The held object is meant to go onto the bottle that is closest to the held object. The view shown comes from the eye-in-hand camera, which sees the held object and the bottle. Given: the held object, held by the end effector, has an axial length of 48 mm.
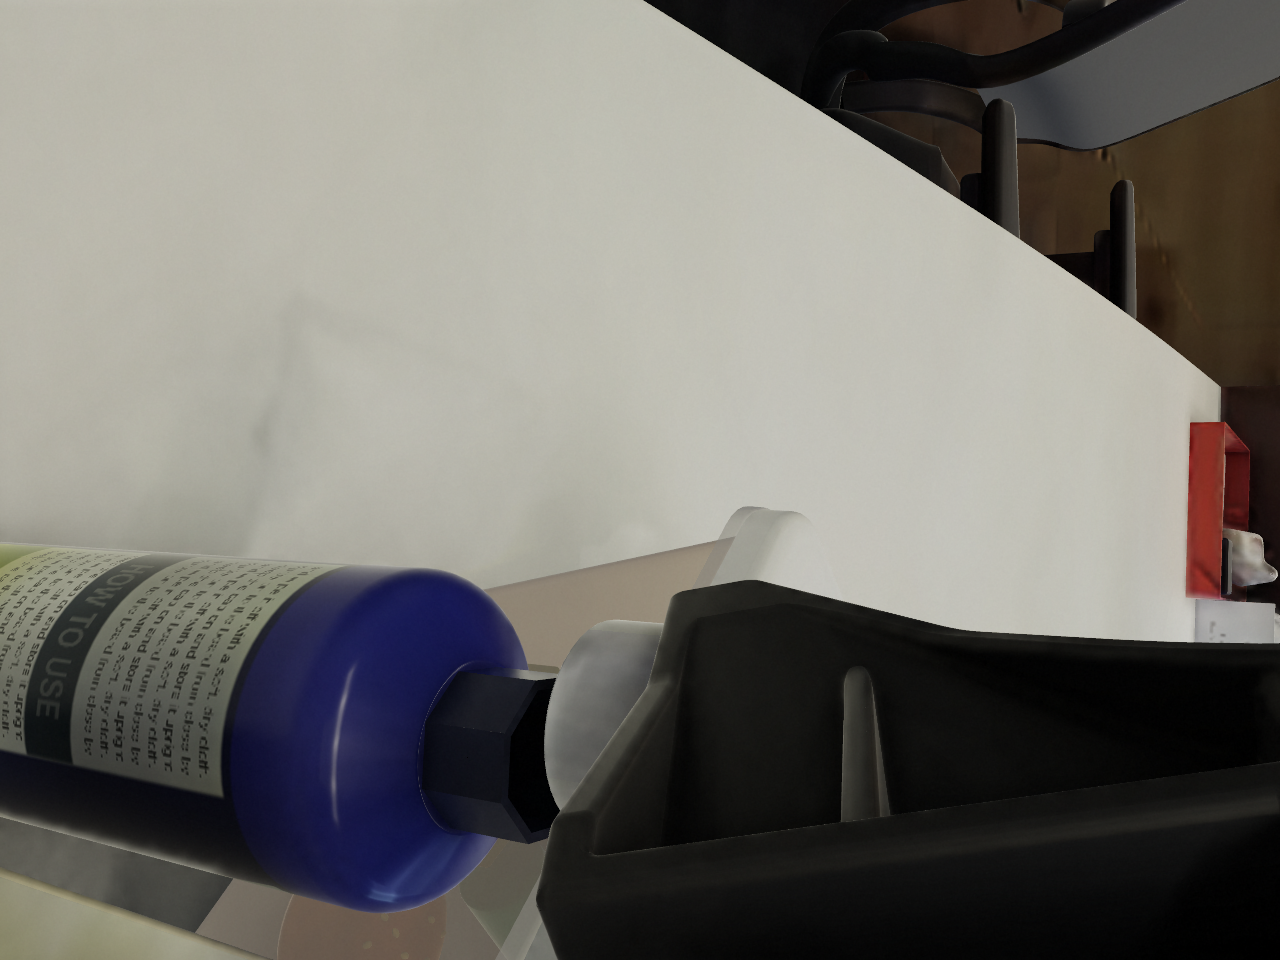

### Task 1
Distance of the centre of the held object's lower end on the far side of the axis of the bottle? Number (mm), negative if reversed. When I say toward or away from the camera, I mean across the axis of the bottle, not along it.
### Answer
3.4

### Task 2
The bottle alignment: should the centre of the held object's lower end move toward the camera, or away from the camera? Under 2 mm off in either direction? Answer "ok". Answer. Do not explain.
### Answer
Toward

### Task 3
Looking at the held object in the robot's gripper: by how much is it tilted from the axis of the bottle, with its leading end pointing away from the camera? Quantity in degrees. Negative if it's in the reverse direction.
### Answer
0

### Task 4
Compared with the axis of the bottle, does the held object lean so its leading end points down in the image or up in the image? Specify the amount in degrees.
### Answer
0°

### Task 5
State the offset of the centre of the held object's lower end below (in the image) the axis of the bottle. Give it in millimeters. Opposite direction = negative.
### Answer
-5.8

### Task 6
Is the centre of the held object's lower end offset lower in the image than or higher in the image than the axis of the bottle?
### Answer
Higher
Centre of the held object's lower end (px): (603, 722)
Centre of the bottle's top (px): (551, 758)
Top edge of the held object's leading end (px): (618, 619)
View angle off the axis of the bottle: 55°
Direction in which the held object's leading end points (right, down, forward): [-0.85, -0.02, 0.52]
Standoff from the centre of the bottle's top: 5.4 mm
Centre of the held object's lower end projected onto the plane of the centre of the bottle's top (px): (571, 718)
